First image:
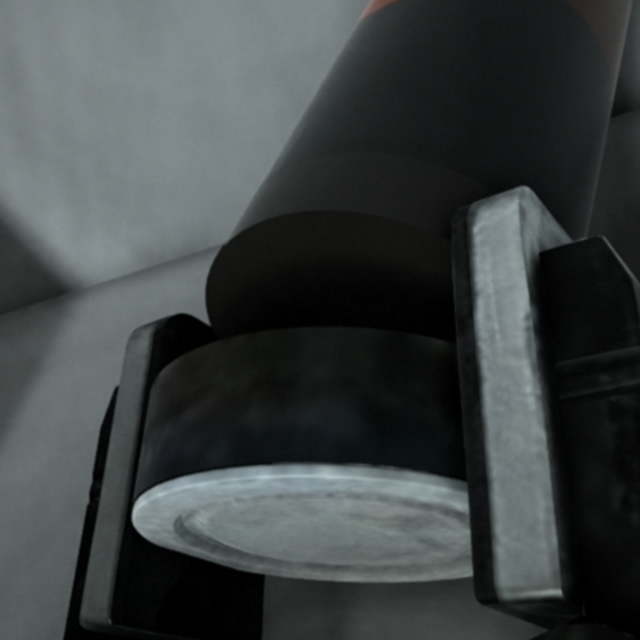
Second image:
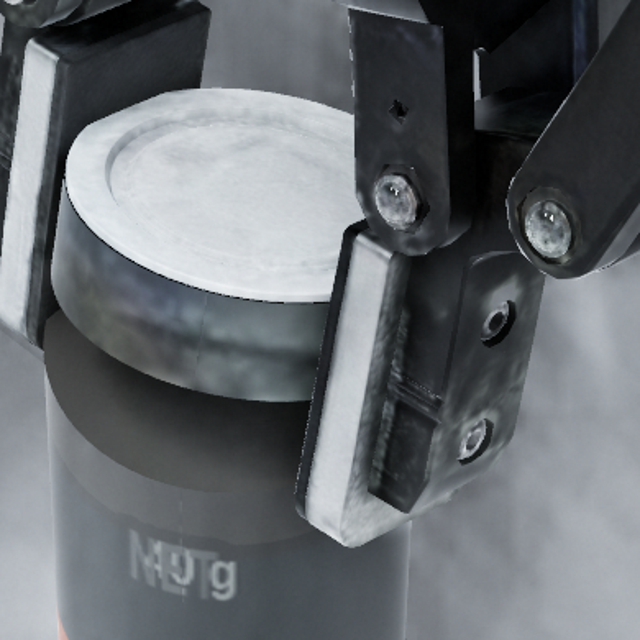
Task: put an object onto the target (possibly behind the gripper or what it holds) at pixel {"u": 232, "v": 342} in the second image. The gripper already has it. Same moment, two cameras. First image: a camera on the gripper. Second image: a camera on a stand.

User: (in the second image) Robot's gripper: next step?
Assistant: Swing the object's rear end 7.8° left and 18.4° towards the camera, pivoting on its leading end. Shift the object 1 mm left. Then slide it straight on.
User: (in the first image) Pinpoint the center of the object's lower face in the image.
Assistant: (342, 418)
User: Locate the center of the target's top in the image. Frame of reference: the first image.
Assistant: (370, 353)
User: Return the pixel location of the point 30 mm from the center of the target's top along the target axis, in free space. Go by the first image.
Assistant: (272, 604)
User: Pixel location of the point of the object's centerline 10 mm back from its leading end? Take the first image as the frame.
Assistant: (338, 511)
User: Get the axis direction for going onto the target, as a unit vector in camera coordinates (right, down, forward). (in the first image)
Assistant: [0.34, -0.73, 0.59]
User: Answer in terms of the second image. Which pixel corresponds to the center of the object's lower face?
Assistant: (242, 292)
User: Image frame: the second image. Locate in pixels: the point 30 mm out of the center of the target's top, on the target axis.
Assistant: (232, 156)
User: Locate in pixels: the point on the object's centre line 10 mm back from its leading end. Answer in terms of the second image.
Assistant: (255, 211)
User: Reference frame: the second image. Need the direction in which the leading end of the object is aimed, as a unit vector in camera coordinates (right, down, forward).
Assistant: [-0.13, 0.81, 0.57]
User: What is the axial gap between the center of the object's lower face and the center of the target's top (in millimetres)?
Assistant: 9
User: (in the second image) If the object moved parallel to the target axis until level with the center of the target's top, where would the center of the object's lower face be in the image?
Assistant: (241, 344)
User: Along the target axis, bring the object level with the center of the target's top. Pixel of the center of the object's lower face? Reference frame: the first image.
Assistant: (366, 357)
